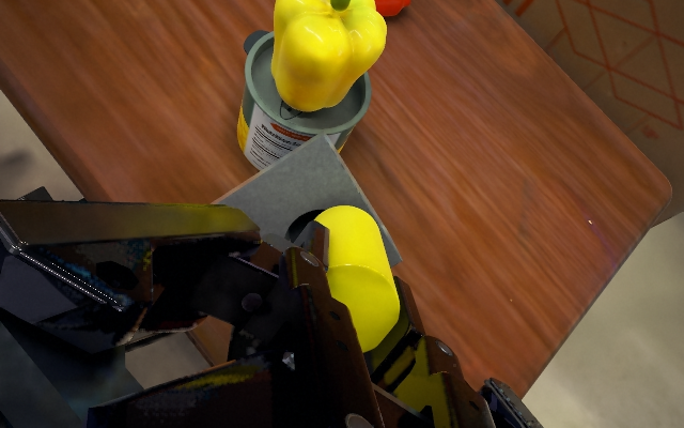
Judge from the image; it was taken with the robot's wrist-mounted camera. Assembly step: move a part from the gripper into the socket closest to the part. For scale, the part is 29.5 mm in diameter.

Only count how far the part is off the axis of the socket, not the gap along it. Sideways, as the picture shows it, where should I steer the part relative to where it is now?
Further left

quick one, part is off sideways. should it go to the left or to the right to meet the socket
to the left

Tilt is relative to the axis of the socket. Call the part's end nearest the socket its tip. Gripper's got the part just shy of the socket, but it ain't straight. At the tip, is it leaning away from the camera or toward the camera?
Toward

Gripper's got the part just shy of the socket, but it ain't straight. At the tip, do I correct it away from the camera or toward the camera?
Away

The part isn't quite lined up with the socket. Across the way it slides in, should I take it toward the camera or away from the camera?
away
